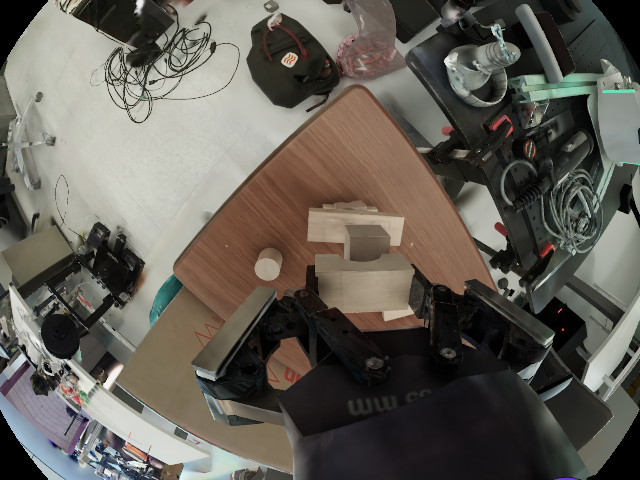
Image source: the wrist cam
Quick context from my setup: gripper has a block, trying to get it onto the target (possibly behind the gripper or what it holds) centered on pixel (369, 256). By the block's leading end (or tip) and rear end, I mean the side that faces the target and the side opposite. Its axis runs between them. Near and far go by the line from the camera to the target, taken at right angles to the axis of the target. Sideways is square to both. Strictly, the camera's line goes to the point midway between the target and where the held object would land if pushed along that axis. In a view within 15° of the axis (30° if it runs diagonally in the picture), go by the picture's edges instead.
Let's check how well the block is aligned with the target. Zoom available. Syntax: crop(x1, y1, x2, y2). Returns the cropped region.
crop(280, 210, 430, 360)
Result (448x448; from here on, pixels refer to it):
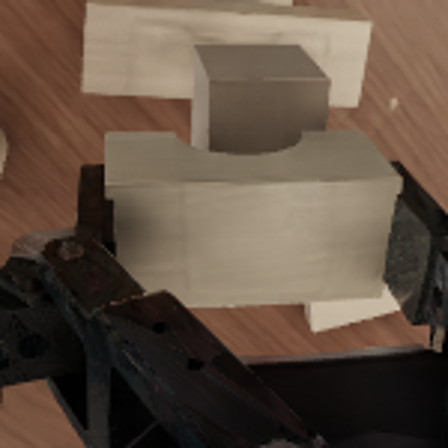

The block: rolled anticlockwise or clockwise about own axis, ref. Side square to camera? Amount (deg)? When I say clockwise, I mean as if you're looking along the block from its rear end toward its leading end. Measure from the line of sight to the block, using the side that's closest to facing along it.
Clockwise, 22.6 degrees

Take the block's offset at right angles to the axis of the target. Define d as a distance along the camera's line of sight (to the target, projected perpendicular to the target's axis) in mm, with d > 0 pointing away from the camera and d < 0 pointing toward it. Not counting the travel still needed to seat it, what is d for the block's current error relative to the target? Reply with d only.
7

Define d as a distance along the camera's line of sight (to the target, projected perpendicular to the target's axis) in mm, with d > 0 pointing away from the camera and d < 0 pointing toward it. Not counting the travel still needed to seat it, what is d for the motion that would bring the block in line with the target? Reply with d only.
-7

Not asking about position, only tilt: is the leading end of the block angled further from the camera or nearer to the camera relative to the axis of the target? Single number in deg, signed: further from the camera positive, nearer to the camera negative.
+3.2

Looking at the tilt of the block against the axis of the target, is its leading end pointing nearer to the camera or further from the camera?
Further
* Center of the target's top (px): (267, 139)
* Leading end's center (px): (233, 187)
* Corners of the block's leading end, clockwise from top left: (104, 131), (361, 128), (347, 237), (105, 243)
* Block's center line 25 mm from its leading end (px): (252, 237)
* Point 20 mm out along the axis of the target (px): (287, 178)
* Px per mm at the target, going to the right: 4.2
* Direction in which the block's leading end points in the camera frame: [-0.02, -0.29, 0.96]
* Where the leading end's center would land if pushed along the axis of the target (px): (231, 183)
